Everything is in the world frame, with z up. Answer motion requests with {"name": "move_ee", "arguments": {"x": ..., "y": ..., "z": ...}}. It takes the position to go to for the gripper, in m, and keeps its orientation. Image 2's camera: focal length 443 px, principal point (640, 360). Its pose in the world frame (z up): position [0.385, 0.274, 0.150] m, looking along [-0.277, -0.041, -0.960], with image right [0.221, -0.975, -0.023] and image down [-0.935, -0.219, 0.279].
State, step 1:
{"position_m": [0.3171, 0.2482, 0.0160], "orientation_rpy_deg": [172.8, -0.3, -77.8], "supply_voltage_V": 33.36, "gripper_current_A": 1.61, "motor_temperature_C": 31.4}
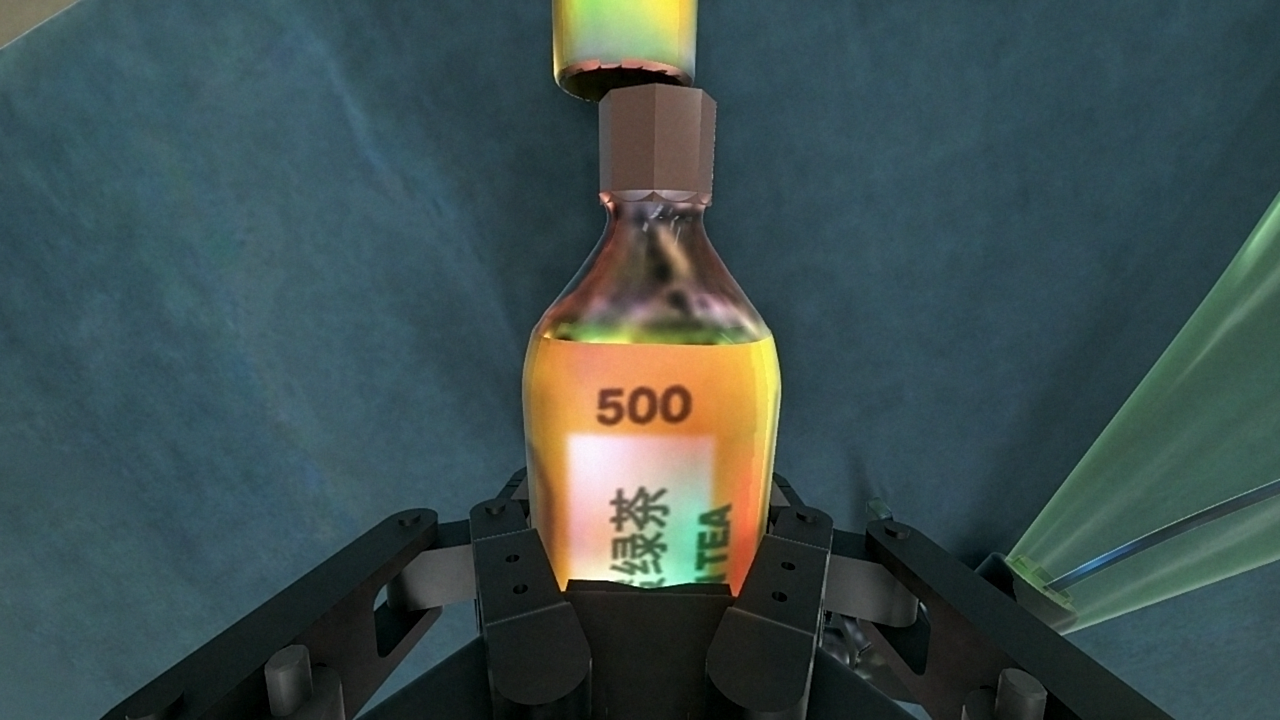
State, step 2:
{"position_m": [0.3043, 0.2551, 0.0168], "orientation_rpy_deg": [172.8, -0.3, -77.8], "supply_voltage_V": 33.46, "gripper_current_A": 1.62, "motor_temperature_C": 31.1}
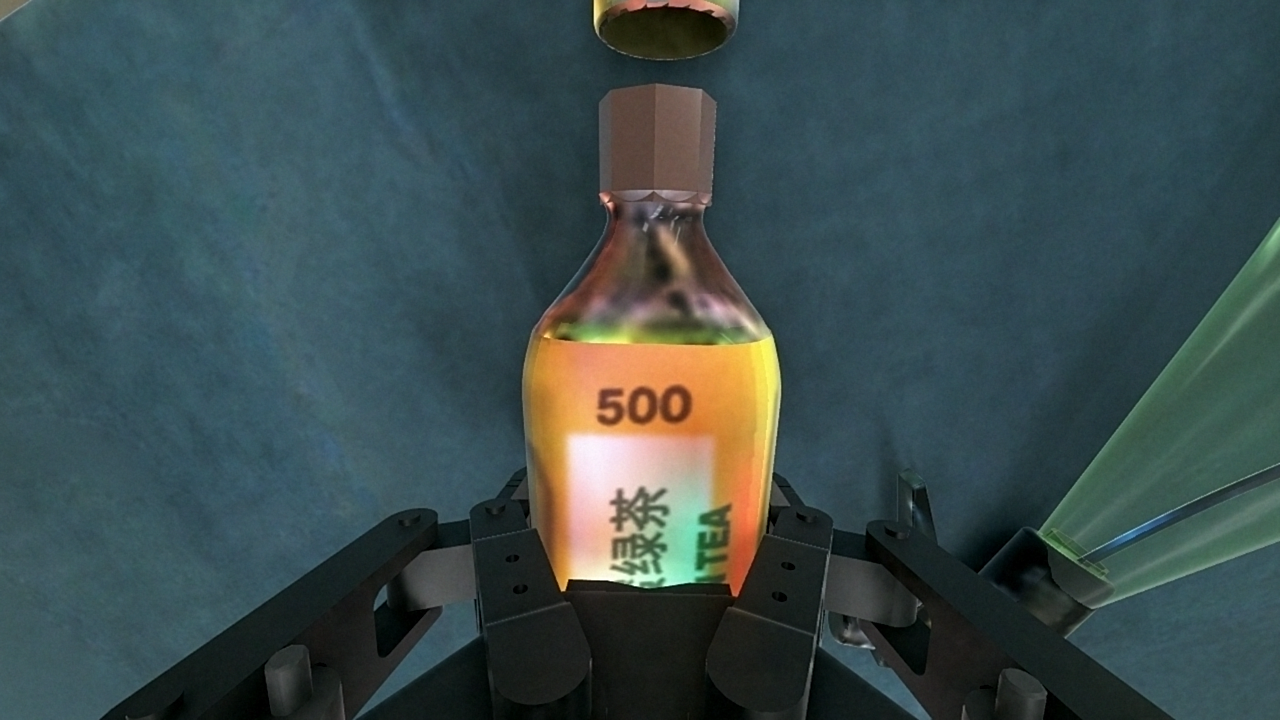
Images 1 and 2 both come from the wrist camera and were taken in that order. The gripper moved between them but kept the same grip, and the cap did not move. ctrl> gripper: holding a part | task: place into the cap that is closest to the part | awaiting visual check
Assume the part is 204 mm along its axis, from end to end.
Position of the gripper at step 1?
[0.3171, 0.2482, 0.0160]
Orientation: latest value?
[172.8, -0.3, -77.8]
